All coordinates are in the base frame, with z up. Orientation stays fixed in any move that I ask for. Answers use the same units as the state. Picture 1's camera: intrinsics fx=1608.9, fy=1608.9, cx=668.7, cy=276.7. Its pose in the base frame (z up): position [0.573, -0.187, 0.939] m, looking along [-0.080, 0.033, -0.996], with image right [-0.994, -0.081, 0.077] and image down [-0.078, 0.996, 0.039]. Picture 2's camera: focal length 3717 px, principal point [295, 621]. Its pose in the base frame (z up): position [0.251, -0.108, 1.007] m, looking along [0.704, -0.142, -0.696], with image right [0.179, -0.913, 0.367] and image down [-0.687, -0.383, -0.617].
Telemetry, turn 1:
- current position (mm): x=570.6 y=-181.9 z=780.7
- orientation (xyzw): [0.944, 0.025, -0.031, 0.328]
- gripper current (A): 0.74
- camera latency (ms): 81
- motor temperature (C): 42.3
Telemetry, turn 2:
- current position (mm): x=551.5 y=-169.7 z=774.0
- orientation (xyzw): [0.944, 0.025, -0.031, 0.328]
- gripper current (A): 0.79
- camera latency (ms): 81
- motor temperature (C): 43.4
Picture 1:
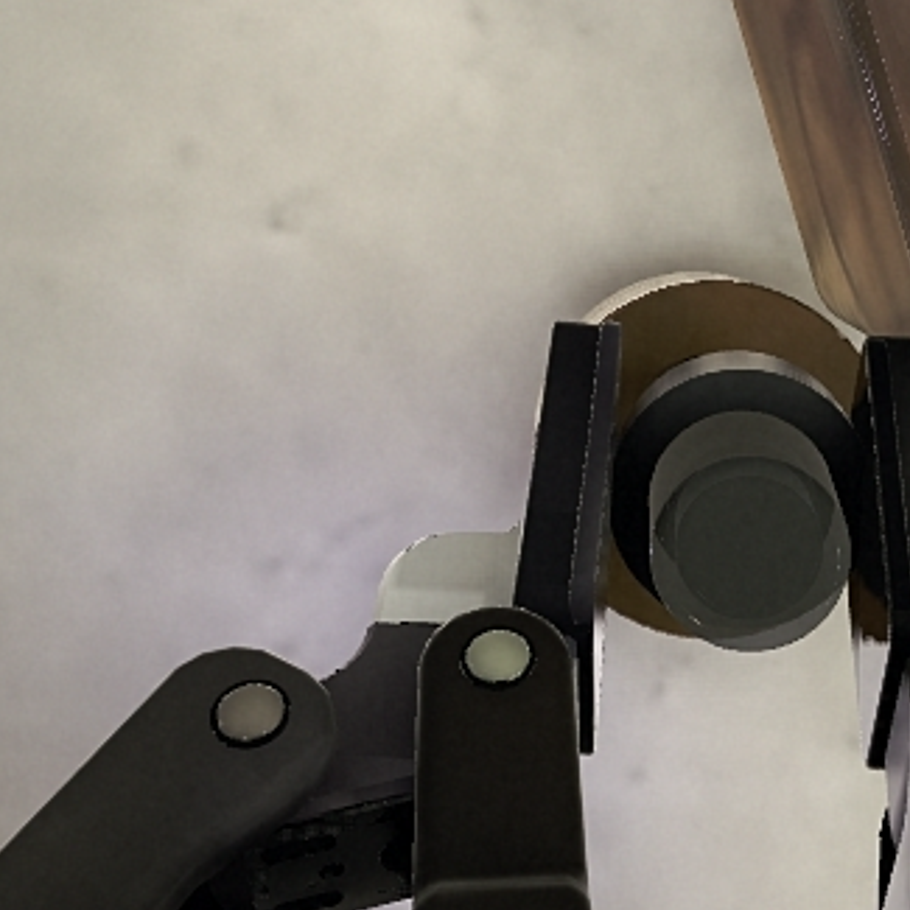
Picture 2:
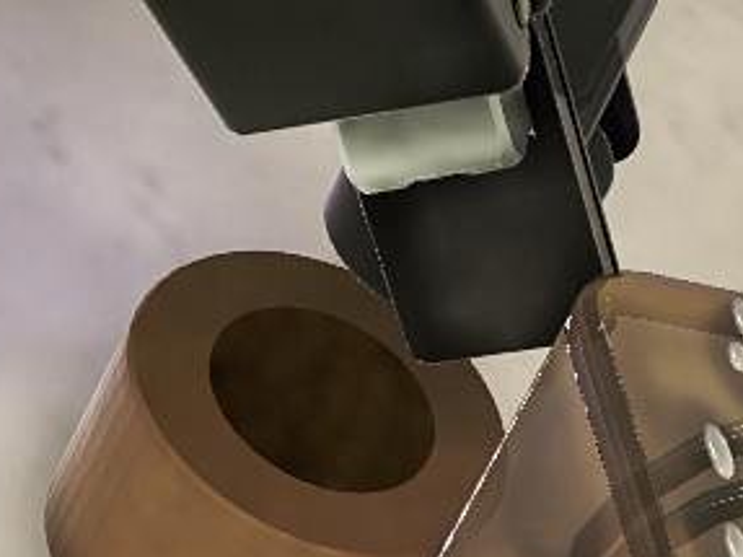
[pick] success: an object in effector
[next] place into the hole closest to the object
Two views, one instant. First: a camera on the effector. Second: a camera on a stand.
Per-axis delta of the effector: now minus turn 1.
x=-19.1 y=12.2 z=-6.7
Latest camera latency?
81 ms
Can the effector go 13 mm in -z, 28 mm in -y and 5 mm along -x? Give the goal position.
x=546.5 y=-197.7 z=761.0
